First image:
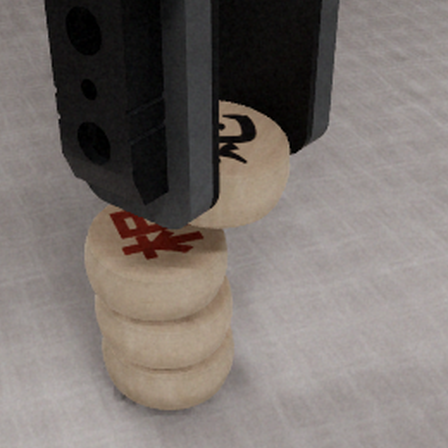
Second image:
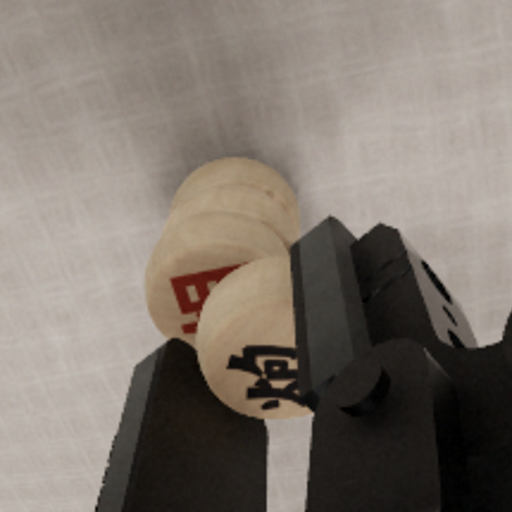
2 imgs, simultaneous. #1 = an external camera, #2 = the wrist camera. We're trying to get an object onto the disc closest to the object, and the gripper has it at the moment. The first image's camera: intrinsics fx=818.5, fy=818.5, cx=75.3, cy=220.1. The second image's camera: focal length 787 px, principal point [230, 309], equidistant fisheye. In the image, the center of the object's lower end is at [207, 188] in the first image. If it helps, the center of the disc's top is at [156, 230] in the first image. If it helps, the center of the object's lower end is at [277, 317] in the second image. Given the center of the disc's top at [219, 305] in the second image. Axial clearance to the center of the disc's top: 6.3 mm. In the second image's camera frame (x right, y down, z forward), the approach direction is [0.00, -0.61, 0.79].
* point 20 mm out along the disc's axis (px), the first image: [158, 130]
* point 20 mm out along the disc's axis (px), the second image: [217, 393]
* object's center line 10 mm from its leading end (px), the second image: [286, 361]
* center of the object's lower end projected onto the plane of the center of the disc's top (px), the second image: [275, 292]
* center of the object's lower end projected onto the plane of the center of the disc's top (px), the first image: [205, 217]
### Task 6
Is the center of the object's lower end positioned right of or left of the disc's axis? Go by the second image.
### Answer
right
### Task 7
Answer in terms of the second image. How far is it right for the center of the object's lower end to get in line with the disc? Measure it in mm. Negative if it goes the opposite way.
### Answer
-9
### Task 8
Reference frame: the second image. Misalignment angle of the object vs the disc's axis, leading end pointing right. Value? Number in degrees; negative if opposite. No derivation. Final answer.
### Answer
-4
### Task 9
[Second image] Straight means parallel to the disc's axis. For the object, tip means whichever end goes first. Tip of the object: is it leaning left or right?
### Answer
Left.
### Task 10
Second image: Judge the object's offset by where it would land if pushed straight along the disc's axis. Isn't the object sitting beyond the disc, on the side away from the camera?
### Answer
No
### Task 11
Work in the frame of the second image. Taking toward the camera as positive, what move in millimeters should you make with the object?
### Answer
-2 mm
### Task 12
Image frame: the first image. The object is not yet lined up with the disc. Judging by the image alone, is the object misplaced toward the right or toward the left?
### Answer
Toward the right
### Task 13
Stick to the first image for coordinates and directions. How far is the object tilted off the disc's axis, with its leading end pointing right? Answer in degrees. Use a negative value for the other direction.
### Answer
-4
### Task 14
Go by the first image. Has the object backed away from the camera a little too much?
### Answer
Yes
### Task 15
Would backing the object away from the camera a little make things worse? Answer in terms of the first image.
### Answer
Yes
